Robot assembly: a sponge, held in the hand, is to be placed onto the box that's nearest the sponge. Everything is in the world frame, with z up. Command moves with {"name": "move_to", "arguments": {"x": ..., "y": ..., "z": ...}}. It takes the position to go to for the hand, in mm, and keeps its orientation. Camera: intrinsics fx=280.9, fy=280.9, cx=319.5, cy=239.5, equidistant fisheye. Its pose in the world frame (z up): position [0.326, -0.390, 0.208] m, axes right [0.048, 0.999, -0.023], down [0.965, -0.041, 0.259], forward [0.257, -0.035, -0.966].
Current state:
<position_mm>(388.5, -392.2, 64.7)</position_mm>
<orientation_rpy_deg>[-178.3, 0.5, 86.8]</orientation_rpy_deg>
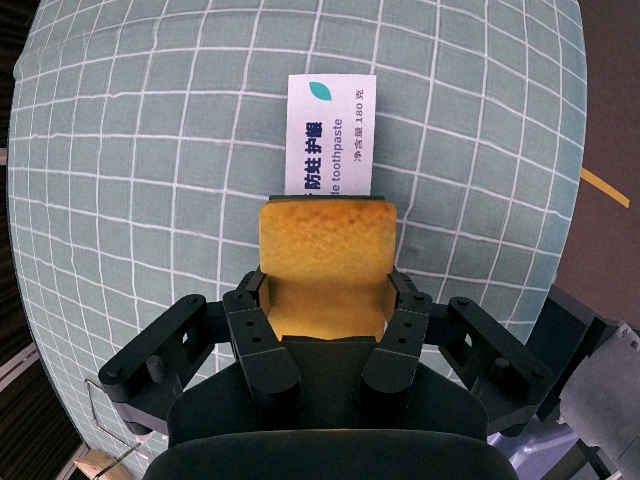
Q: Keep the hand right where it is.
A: {"name": "move_to", "arguments": {"x": 388.5, "y": -392.2, "z": 64.7}}
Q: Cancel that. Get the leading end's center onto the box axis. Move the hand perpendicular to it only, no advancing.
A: {"name": "move_to", "arguments": {"x": 378.0, "y": -392.2, "z": 64.7}}
